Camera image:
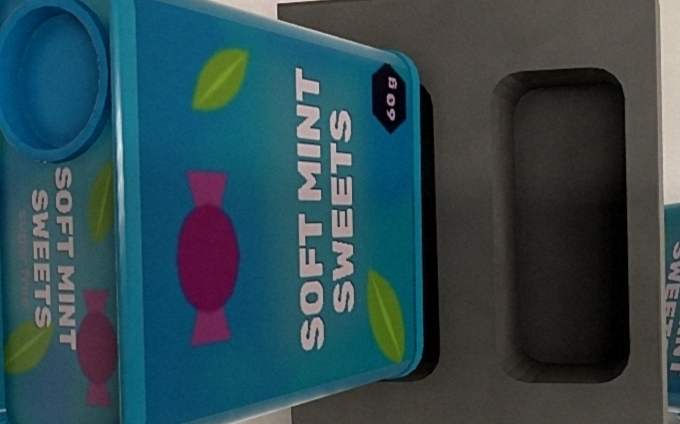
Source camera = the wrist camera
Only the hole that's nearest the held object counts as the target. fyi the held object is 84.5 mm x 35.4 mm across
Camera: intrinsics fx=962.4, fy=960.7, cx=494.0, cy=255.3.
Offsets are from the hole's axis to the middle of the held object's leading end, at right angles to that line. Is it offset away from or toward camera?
Toward
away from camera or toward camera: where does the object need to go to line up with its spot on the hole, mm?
away from camera, 4 mm
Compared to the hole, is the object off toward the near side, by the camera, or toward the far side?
Toward the near side, 4 mm.
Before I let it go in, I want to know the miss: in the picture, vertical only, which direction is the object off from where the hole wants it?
Up
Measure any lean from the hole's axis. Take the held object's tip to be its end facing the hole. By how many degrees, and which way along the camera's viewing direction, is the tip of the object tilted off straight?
13° toward the camera
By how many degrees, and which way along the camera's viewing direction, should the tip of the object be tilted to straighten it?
13° away from the camera
